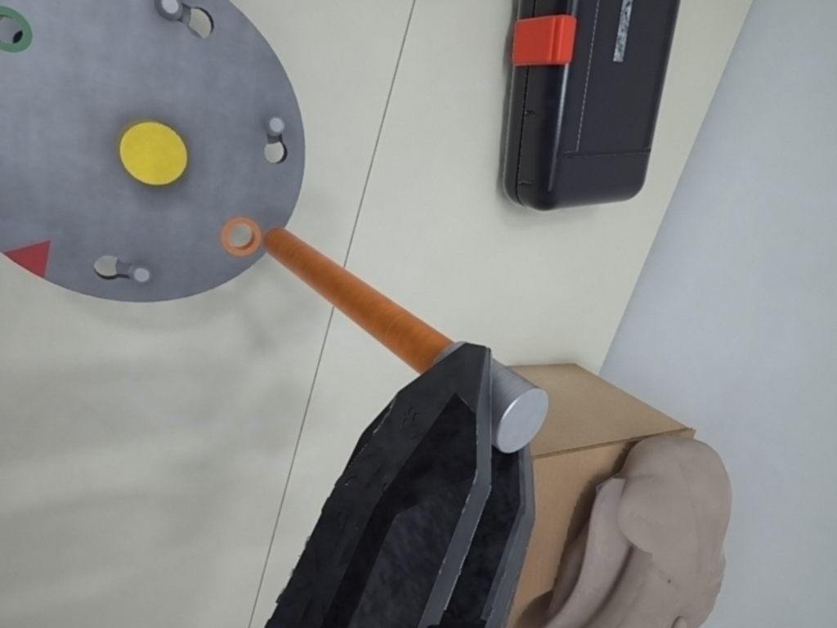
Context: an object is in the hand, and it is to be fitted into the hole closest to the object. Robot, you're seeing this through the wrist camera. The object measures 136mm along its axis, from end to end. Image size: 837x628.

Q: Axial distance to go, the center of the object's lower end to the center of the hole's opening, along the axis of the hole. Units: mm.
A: 41.8 mm
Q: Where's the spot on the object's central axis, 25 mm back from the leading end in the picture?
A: (300,258)
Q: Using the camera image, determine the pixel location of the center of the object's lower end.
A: (273,239)
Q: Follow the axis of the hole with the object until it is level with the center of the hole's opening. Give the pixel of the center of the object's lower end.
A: (246,217)
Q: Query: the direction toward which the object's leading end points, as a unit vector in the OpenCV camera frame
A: [-0.60, -0.39, 0.70]
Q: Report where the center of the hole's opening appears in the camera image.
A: (241,236)
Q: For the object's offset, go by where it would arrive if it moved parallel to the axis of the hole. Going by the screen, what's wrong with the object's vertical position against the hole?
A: It's high
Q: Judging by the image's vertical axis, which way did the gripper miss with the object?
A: Up
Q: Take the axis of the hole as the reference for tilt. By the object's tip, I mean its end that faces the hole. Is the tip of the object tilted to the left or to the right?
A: The tip is tilted to the left.
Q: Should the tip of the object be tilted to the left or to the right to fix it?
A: The tip should be tilted to the right.
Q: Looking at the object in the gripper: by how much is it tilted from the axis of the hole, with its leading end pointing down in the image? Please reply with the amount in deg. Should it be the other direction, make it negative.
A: -4
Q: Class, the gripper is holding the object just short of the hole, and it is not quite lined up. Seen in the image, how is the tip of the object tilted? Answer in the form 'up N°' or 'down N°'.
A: up 4°
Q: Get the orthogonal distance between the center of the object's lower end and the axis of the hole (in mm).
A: 9.5
